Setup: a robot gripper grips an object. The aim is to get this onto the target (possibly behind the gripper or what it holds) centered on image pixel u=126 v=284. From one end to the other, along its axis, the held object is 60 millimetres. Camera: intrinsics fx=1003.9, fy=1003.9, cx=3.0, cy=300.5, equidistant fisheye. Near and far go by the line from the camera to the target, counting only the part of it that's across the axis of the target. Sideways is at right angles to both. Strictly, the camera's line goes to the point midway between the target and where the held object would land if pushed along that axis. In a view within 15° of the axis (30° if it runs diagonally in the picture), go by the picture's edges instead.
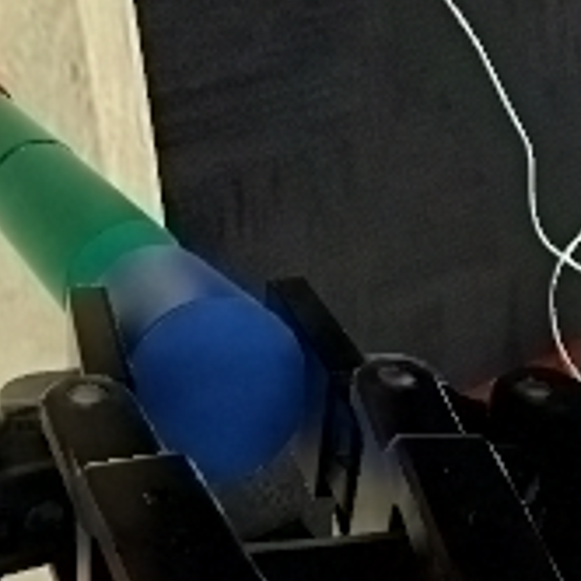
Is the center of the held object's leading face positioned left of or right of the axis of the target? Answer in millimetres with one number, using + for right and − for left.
0.2

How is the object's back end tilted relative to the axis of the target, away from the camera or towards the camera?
towards

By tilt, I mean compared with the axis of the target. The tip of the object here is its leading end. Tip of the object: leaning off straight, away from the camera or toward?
Away
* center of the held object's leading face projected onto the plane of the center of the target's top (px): (128, 285)
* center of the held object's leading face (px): (157, 315)

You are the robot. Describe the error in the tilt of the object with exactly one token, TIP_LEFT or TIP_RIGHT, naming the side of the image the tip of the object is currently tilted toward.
TIP_RIGHT
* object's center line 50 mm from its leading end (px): (204, 377)
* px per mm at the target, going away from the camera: 3.8

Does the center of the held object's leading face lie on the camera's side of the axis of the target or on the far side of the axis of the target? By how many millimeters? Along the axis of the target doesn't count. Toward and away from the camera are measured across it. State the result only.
far side, 0.4 mm
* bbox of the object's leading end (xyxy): [87, 245, 226, 383]
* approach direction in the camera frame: [-0.29, -0.42, 0.86]
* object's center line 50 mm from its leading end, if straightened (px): (279, 443)
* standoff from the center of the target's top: 15.3 mm
